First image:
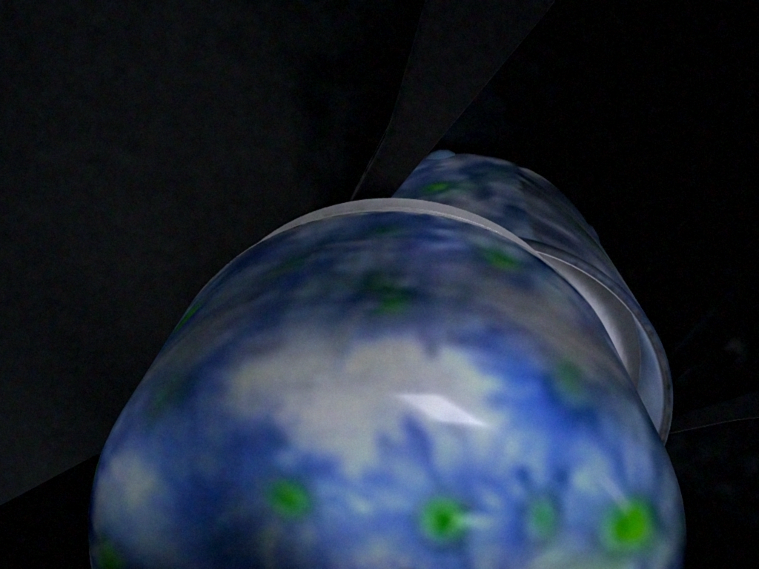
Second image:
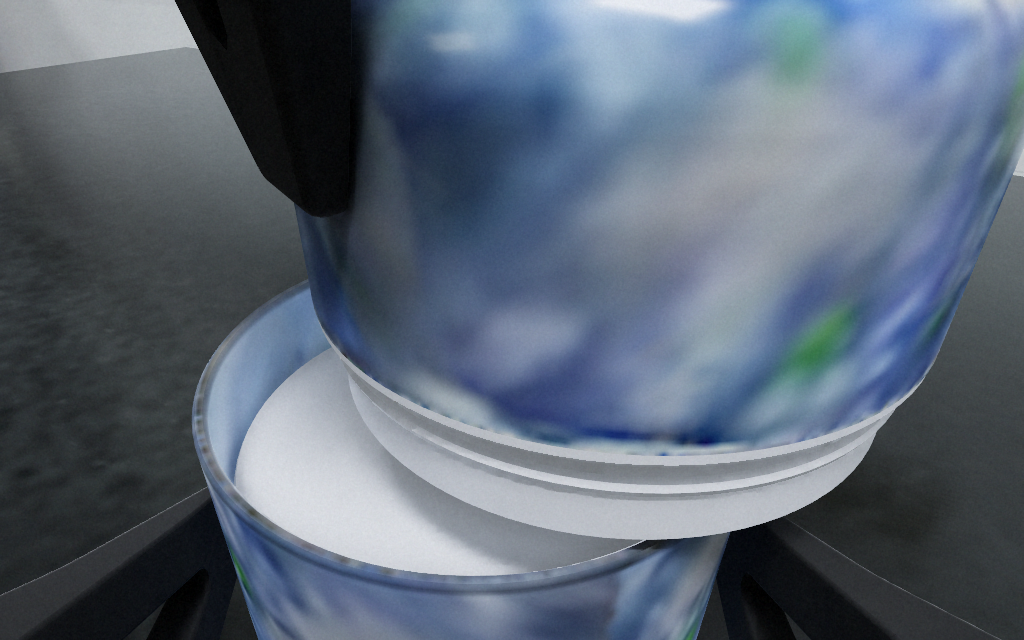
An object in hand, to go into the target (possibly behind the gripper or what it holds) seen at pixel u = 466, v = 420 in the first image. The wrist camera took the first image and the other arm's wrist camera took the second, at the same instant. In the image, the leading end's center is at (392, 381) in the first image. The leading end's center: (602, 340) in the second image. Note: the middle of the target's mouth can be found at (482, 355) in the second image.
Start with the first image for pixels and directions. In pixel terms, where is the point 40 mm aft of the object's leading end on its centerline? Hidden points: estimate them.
(384, 522)
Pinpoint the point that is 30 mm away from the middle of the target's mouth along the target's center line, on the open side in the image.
(473, 520)
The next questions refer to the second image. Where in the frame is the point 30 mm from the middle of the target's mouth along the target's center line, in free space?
(482, 178)
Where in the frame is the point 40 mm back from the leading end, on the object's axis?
(624, 88)
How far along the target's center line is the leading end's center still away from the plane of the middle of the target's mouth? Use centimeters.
0.2 cm
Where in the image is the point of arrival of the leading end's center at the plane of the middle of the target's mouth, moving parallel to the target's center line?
(601, 353)
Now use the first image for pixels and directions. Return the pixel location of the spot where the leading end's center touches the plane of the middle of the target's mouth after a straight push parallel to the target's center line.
(393, 374)
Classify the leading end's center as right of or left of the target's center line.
Left
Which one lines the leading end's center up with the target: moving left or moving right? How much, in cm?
Right, 1.6 cm
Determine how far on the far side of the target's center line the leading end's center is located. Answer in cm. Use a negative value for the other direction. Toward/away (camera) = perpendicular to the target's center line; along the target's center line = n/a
-1.2
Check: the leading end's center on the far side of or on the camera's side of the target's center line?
Camera's side
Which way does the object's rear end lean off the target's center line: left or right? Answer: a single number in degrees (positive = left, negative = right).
-1
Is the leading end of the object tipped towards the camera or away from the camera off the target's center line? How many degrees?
Towards, 1°
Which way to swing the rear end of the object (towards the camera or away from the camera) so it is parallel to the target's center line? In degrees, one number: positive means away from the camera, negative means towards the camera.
-1
